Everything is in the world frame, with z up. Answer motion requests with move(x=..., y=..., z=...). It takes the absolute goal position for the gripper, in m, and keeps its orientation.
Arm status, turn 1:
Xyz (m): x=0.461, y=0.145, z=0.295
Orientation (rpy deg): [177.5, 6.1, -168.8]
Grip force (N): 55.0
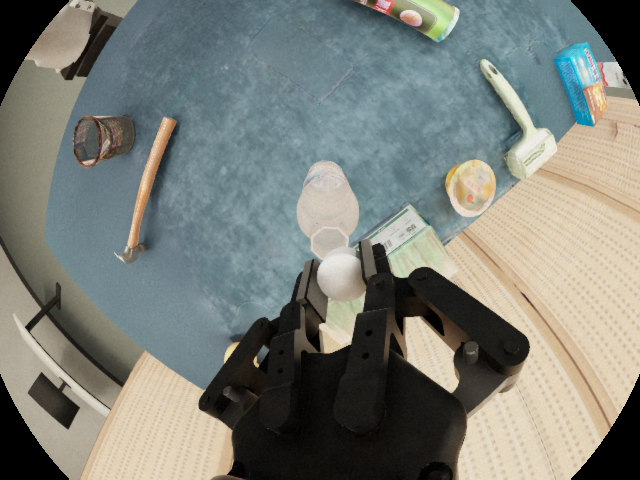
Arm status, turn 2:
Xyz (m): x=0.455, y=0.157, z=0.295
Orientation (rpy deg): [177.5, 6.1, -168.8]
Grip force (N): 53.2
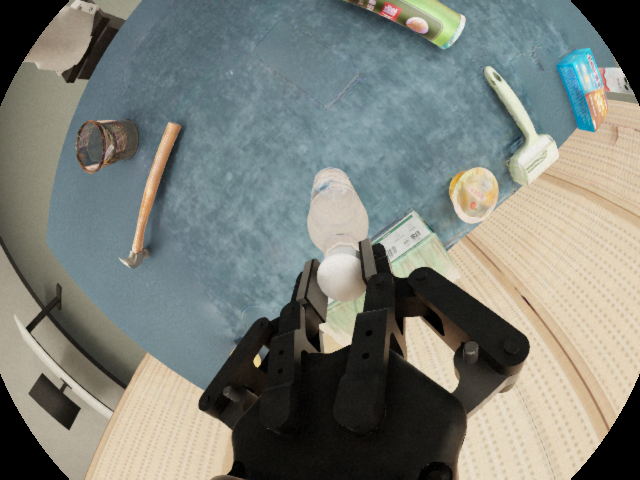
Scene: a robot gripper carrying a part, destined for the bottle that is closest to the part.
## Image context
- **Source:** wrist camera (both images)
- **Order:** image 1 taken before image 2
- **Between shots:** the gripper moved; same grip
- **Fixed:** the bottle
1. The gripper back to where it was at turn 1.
move(x=0.461, y=0.145, z=0.295)

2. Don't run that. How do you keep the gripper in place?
move(x=0.455, y=0.157, z=0.295)
